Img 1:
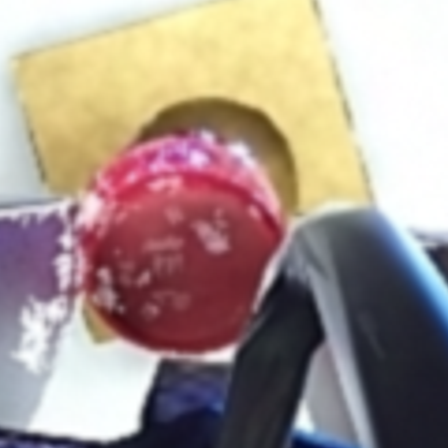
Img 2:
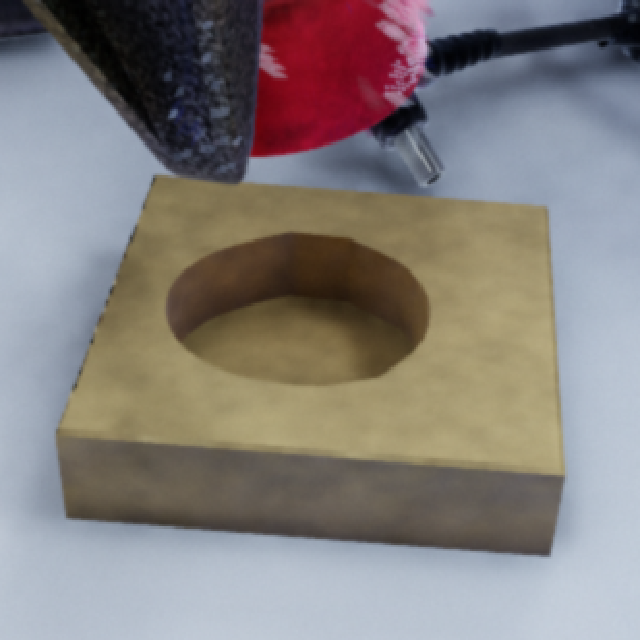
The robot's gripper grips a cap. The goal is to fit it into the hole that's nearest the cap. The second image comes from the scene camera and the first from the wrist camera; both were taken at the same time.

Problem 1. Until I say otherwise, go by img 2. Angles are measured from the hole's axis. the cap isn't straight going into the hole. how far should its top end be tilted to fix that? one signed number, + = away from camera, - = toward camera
+4°

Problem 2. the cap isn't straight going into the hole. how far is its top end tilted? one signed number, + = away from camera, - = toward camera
-4°

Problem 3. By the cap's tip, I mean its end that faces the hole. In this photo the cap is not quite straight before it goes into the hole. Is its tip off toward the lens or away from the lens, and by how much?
Away from the lens, 4°

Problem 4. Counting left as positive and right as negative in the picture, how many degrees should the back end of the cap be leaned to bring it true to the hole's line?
-13°
